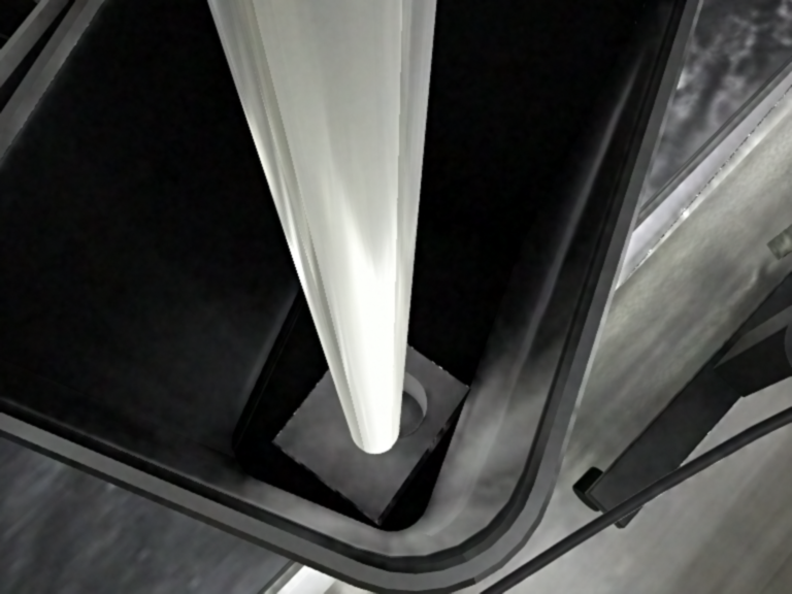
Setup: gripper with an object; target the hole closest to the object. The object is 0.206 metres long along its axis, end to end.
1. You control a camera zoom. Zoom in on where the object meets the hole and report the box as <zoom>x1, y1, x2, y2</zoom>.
<zoom>290, 300, 520, 530</zoom>
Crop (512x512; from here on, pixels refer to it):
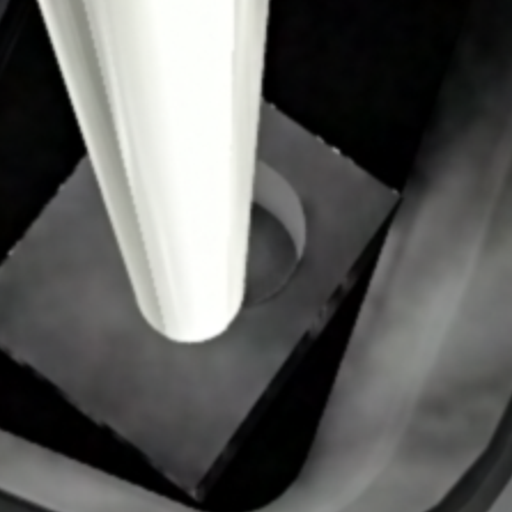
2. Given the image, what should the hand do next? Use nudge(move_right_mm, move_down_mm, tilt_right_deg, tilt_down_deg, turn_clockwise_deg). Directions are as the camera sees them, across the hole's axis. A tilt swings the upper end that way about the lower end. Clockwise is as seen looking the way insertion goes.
nudge(3.8, -5.3, -1, 0, 0)
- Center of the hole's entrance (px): (231, 229)
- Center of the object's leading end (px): (189, 286)
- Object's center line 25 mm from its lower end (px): (183, 234)
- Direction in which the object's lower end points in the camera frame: [-0.01, 0.34, 0.94]
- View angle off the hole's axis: 11 deg
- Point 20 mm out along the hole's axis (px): (229, 183)
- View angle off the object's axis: 9 deg
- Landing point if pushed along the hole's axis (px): (189, 286)
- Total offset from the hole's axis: 7 mm
